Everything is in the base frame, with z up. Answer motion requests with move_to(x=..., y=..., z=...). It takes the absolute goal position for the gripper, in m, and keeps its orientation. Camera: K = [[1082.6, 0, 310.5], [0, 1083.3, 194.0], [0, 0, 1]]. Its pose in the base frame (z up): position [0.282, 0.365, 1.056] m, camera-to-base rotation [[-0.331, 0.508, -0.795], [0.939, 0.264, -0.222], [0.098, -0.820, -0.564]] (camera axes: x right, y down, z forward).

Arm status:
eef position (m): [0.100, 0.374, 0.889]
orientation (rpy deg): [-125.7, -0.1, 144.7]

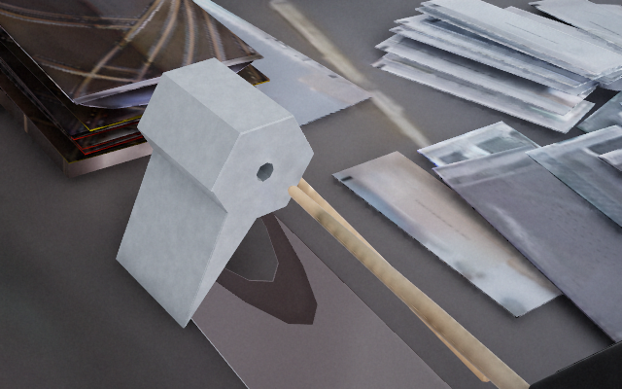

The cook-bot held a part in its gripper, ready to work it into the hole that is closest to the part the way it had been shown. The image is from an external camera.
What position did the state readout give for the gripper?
[0.100, 0.374, 0.889]

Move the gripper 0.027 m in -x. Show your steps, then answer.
Now at [0.100, 0.374, 0.889]
Move by [-0.027, 0.000, 0.000]
x: 0.100 - 0.027 = 0.073
y: 0.374 + 0.000 = 0.374
z: 0.889 + 0.000 = 0.889
Answer: move_to(x=0.073, y=0.374, z=0.889)
